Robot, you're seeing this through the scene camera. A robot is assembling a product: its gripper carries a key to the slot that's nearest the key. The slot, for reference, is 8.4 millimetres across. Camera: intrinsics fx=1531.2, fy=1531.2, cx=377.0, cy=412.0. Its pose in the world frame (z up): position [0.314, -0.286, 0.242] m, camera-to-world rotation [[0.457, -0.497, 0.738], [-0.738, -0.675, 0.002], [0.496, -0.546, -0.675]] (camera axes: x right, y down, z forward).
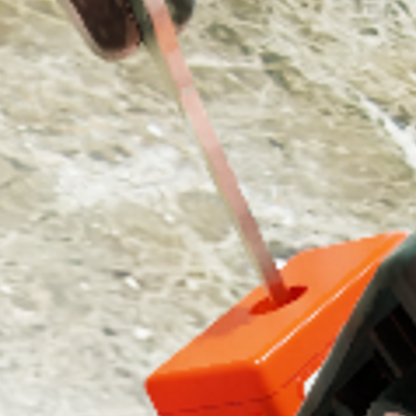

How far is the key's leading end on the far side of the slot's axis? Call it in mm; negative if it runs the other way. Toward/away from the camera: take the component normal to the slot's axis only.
-0.3

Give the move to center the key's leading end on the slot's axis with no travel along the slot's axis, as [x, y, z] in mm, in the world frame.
[0.1, 0.2, -0.3]

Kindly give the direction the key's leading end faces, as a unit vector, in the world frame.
[-0.02, -0.87, -0.49]

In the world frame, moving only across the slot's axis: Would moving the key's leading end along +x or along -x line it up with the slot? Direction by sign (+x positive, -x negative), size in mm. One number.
0.1

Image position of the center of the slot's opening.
(278, 300)

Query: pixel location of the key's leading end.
(280, 299)

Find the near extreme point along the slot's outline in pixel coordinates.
(281, 308)

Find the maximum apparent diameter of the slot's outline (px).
64

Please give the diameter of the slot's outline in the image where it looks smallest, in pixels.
17

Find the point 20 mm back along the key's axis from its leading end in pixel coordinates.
(214, 158)

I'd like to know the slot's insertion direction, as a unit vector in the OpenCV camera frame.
[0.38, 0.86, 0.34]

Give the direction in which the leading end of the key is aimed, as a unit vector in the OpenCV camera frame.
[0.39, 0.87, 0.31]

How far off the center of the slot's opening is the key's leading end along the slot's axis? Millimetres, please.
0.1 mm

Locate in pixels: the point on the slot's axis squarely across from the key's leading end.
(277, 299)

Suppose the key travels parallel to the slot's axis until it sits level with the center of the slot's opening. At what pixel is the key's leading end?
(280, 300)
